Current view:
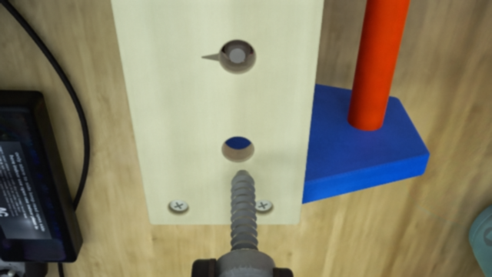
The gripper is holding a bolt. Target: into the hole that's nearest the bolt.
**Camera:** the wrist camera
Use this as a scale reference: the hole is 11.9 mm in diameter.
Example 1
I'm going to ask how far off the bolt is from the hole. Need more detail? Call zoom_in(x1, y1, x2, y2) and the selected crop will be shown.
zoom_in(150, 110, 310, 270)
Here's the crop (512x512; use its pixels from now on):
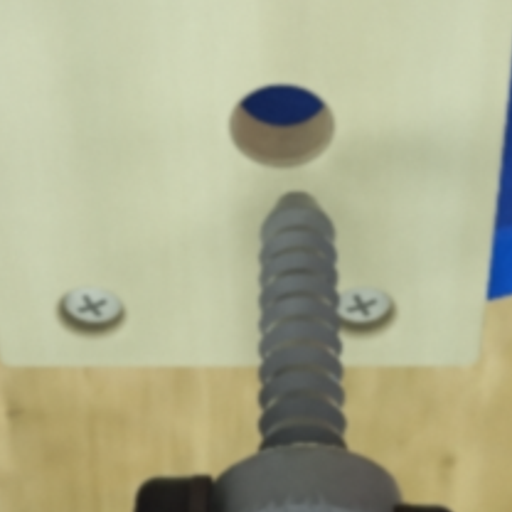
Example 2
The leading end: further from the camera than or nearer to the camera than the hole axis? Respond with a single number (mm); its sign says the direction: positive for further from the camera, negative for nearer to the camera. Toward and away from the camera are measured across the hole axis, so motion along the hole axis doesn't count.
+4.5
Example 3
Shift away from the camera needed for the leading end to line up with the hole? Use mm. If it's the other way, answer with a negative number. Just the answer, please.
-4.5
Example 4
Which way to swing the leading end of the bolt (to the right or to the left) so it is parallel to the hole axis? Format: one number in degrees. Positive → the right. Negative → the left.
+1
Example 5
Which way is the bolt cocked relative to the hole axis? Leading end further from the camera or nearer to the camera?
nearer
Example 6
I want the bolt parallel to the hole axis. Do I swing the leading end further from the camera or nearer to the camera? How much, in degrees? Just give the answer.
further, 4°
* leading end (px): (296, 207)
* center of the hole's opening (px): (281, 127)
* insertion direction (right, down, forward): [-0.01, -0.58, 0.81]
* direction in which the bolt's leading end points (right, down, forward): [-0.02, -0.64, 0.77]
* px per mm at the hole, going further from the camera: 6.4
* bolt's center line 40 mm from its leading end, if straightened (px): (297, 472)
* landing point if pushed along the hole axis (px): (296, 155)
